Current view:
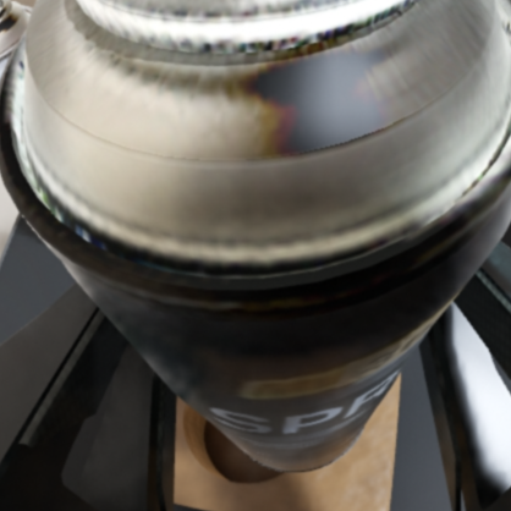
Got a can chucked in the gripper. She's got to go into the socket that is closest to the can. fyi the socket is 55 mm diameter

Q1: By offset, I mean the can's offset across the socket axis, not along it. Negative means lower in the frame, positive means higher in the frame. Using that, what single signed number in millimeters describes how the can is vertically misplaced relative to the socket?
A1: +1 mm

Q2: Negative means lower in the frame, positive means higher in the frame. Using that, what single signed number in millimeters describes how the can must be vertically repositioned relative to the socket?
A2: -1 mm

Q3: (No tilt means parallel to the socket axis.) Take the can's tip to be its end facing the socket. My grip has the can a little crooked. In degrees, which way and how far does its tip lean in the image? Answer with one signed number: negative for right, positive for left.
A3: 5°

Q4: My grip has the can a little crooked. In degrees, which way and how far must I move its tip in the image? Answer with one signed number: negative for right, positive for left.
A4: -5°

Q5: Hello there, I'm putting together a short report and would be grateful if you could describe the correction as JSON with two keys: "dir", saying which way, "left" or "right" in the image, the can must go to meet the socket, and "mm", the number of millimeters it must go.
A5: {"dir": "left", "mm": 23}

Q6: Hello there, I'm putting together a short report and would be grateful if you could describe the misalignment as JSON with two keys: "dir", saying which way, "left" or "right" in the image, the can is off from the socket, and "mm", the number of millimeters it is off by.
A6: {"dir": "right", "mm": 23}

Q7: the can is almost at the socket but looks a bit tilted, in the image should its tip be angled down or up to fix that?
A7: its tip should be angled down.

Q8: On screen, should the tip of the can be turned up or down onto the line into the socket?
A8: down
